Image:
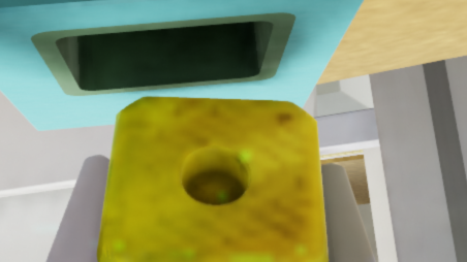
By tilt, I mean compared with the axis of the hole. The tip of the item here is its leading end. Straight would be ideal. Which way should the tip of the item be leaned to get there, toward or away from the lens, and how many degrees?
Toward the lens, 28°

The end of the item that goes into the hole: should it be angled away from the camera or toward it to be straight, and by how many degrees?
Toward the camera, 28°

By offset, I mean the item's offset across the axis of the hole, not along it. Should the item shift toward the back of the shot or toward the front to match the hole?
Toward the front

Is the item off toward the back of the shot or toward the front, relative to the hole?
Toward the back

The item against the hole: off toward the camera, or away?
away

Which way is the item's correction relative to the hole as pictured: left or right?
Left

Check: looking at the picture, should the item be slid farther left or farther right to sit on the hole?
Farther left

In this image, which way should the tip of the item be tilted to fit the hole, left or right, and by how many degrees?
Left, 6 degrees

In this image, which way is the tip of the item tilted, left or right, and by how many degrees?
Right, 6 degrees
